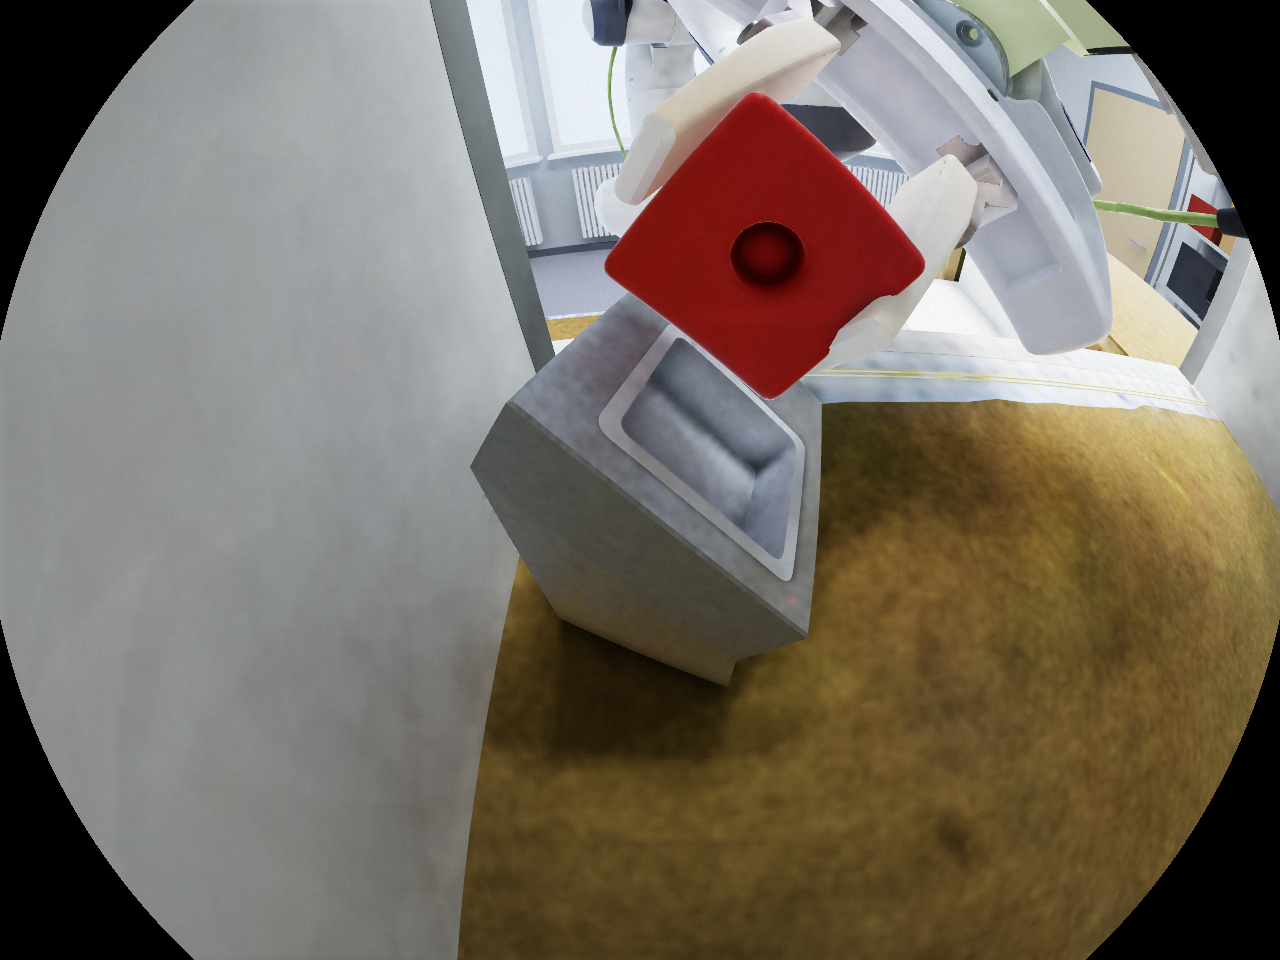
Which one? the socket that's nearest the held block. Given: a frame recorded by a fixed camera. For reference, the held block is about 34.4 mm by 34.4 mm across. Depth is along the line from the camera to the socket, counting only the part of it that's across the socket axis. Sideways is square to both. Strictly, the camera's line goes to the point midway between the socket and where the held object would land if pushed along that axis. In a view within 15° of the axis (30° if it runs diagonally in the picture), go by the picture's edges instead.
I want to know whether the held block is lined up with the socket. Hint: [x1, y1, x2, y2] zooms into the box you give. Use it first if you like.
[250, 0, 980, 730]
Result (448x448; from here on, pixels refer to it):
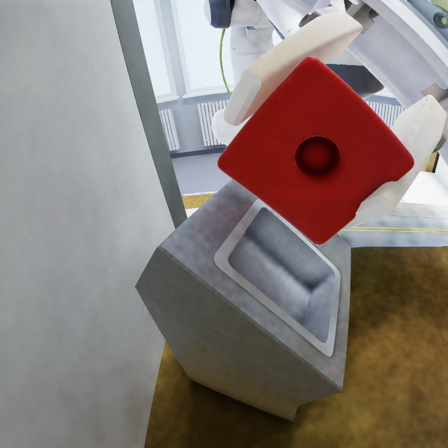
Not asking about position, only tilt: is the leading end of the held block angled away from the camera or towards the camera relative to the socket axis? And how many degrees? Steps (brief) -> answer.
If it were straight, the held block would be seen about 68° from end-on
It's seen about 73° from end-on
Its rear end leans 73 - 68 = 5° away from the camera, so its leading end points towards the camera
So: 5° towards
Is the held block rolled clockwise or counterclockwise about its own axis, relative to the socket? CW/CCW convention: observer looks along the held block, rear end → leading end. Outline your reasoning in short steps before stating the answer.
Across its leading end, its midline runs from [226, 151] to [314, 222]
Matched to the socket, that would run from [228, 150] to [314, 225]
So it's rolled about 8° counterclockwise
So: counterclockwise
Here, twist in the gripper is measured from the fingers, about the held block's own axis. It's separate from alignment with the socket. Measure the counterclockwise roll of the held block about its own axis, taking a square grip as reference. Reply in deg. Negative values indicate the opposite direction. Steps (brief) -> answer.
Across its leading end, its midline runs from [226, 151] to [314, 222]
Square in the fingers, that would run from [229, 150] to [314, 225]
So it's rolled about 8° counterclockwise
So: 8
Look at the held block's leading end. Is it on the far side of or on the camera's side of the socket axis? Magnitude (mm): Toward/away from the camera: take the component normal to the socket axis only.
0.5 mm to the camera's side
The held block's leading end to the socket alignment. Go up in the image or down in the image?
down
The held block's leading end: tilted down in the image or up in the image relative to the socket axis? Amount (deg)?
1° down
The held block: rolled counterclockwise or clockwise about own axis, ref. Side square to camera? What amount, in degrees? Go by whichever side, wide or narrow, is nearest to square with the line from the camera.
11° counterclockwise
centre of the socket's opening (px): [292, 267]
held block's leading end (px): [273, 186]
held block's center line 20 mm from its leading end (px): [319, 138]
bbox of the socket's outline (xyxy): [224, 205, 335, 346]
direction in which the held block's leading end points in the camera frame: [-0.59, 0.53, 0.61]
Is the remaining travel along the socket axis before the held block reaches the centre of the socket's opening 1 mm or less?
no
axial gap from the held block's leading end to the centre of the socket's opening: 14.6 mm
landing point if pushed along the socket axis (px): [244, 217]
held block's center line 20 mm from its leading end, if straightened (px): [319, 138]
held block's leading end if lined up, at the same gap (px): [325, 241]
